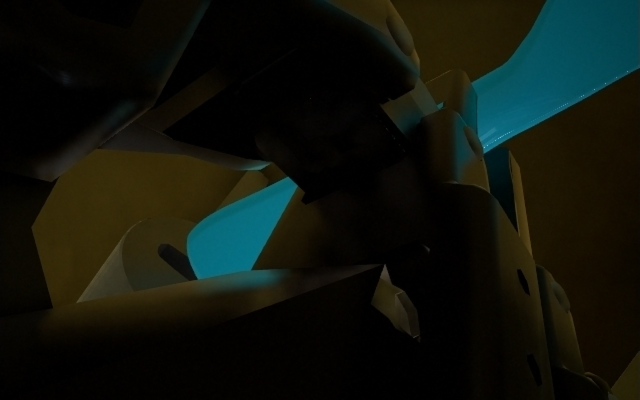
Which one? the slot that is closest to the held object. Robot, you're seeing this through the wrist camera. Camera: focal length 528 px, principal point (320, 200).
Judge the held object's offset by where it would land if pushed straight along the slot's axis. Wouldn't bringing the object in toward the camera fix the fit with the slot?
No

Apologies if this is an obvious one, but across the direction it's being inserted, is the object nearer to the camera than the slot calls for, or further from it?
nearer

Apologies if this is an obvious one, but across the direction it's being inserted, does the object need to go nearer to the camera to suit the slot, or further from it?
further

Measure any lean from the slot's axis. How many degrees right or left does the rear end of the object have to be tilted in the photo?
18° left.

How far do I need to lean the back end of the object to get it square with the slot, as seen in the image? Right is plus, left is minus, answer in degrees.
-18°
